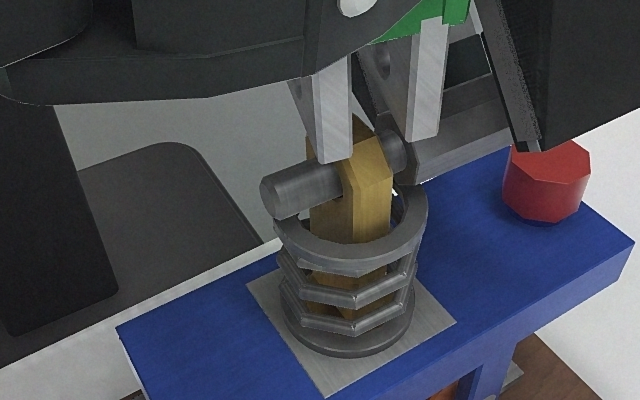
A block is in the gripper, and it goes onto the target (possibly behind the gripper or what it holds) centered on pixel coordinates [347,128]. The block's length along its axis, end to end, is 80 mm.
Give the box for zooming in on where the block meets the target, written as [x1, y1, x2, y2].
[240, 0, 520, 280]
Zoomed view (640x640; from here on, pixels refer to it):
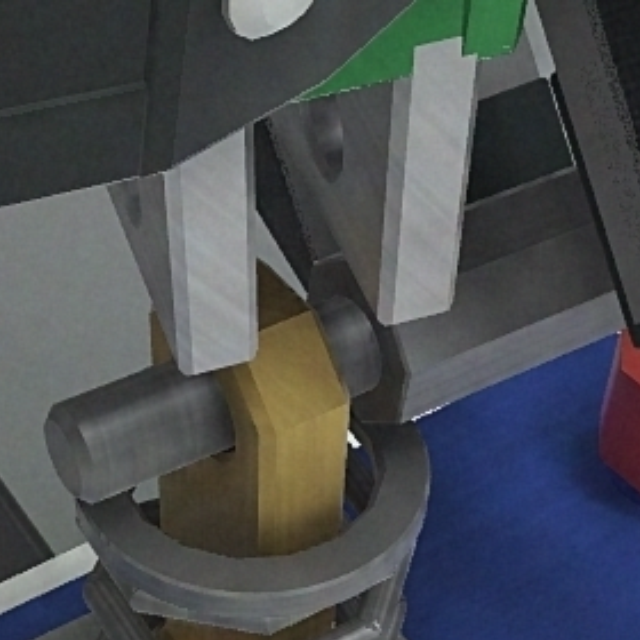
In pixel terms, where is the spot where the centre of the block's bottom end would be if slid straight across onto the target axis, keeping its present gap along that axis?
(246, 240)
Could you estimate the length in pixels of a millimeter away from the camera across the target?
8.5
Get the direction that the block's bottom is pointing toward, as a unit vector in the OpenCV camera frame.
[0.05, 0.63, 0.78]
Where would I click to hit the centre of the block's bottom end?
(261, 226)
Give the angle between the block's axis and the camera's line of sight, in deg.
47.5
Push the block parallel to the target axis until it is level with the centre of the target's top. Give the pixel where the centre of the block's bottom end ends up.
(259, 280)
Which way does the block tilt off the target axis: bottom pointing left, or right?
Right
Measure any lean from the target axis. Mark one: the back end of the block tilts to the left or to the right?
left
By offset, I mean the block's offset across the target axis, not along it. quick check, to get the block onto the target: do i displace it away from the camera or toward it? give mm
toward the camera, 1.8 mm
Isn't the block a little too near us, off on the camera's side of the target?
No
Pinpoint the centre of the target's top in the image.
(245, 294)
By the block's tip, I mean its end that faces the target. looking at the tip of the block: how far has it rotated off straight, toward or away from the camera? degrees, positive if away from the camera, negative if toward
+6.4°
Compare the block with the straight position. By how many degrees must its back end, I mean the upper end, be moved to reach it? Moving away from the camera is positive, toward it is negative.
+6.4°
